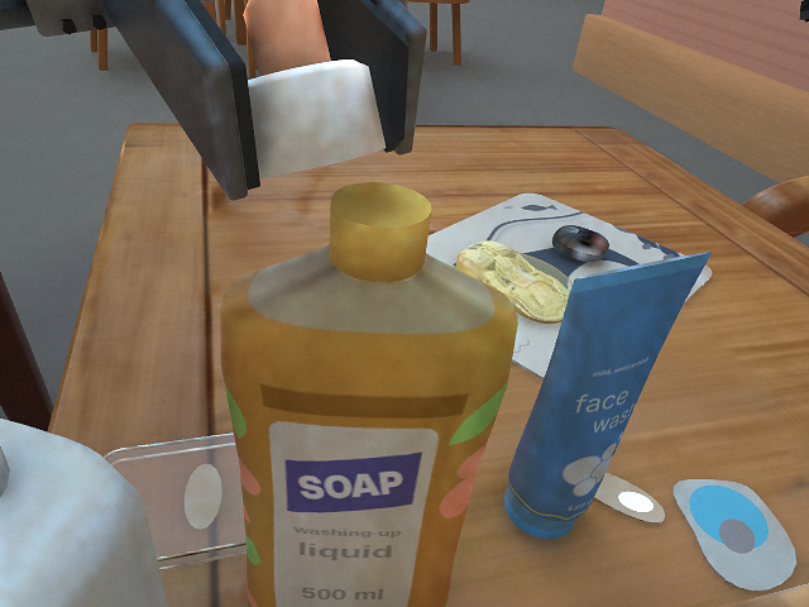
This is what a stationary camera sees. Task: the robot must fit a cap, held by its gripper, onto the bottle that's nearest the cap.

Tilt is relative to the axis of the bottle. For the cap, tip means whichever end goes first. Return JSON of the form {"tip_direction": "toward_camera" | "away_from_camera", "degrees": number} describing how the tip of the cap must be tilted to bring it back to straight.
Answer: {"tip_direction": "away_from_camera", "degrees": 17}
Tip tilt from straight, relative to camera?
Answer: 17° toward the camera.
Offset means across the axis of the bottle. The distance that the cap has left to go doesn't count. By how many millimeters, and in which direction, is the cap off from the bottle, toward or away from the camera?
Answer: 5 mm toward the camera
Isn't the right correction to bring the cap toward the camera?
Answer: No
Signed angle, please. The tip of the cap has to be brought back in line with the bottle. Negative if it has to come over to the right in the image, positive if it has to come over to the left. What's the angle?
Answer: 16°
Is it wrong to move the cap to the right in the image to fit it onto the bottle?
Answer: No
